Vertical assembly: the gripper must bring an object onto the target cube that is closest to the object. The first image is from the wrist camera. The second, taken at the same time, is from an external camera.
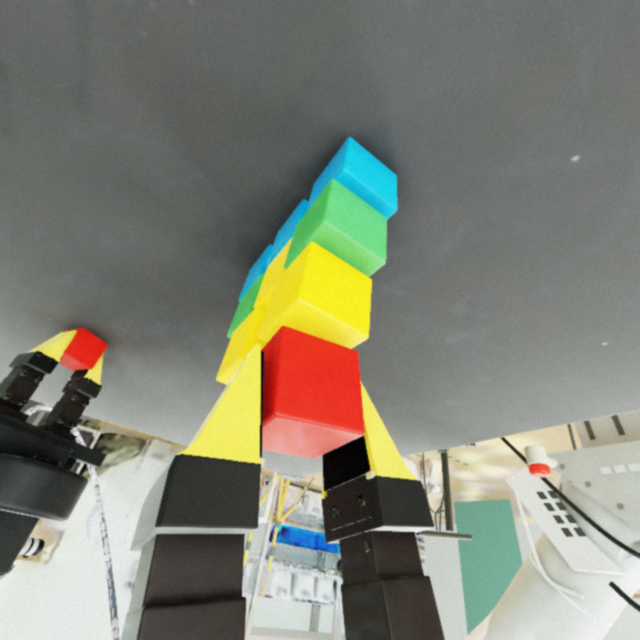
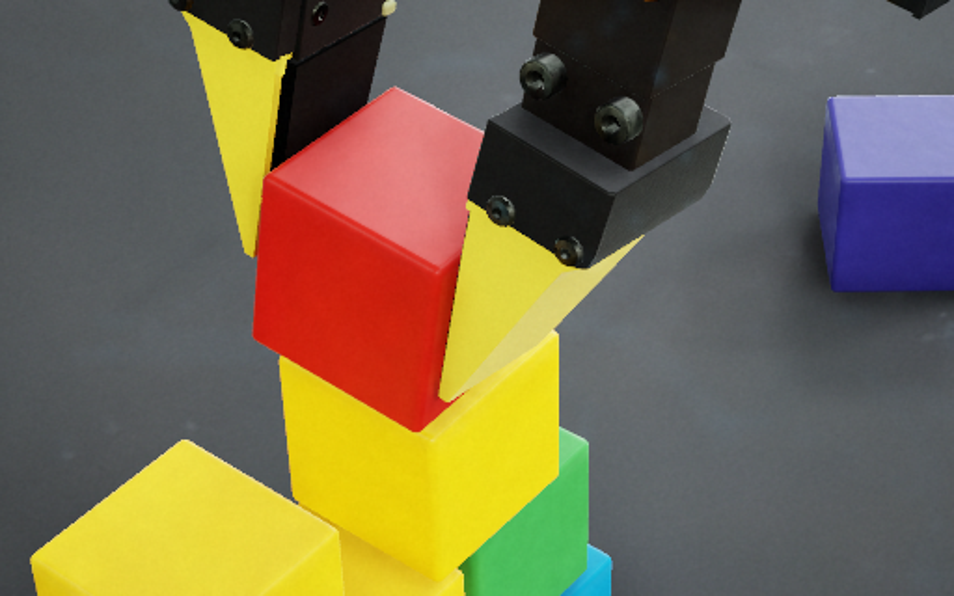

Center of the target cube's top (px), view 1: [310, 338]

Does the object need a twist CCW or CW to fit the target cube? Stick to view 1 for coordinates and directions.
It needs a 4° twist CW.

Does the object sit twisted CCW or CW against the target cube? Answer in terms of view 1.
It sits twisted 4° CCW.

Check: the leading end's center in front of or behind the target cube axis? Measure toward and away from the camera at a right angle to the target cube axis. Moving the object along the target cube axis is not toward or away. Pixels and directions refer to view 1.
Behind

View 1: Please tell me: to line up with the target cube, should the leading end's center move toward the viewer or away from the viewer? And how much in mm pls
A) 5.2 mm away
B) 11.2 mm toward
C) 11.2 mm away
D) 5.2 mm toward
D
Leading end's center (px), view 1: [301, 357]

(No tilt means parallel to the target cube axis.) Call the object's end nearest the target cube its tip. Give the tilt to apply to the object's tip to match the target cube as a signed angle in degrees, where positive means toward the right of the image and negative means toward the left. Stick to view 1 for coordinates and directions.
+8°

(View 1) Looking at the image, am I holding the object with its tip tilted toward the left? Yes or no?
Yes
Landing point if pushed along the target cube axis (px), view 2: [397, 364]
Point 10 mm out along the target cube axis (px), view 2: [416, 291]
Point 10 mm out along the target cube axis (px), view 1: [306, 362]

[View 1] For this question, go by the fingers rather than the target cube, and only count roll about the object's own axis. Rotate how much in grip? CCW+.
-2°

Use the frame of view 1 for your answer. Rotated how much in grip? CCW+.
+2°
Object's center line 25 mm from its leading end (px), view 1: [298, 425]
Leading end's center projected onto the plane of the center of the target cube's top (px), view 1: [304, 345]
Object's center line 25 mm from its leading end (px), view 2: [411, 200]
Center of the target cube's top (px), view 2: [419, 343]
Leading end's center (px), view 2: [395, 336]

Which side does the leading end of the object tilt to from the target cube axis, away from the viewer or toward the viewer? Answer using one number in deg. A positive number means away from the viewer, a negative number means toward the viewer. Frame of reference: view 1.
1
